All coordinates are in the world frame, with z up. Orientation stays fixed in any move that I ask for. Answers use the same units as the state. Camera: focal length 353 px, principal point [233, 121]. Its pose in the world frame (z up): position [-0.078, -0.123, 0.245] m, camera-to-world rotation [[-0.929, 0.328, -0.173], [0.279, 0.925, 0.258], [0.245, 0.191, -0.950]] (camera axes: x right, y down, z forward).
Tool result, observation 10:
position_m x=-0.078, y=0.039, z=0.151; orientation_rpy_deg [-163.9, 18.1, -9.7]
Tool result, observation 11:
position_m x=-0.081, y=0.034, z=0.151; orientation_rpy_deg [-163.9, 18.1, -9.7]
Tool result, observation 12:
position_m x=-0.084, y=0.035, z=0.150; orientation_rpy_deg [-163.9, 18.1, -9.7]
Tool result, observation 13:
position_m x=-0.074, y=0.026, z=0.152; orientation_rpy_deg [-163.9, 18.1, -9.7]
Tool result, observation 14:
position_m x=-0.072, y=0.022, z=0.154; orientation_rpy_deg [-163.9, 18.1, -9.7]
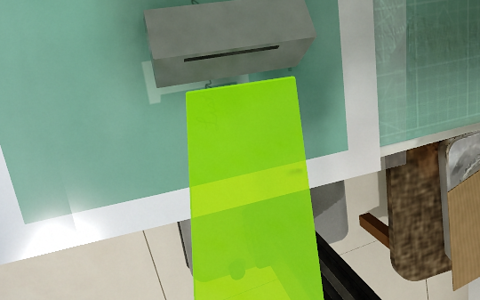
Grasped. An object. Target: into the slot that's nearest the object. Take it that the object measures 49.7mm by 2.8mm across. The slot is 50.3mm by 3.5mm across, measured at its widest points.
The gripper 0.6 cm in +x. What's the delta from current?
x=0.006, y=0.000, z=0.000
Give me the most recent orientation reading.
[-163.9, 18.1, -9.7]
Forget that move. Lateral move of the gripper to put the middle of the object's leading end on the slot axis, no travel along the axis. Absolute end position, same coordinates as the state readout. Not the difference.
x=-0.076, y=0.030, z=0.141
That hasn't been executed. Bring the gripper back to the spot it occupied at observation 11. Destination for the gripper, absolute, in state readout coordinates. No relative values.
x=-0.081, y=0.034, z=0.151
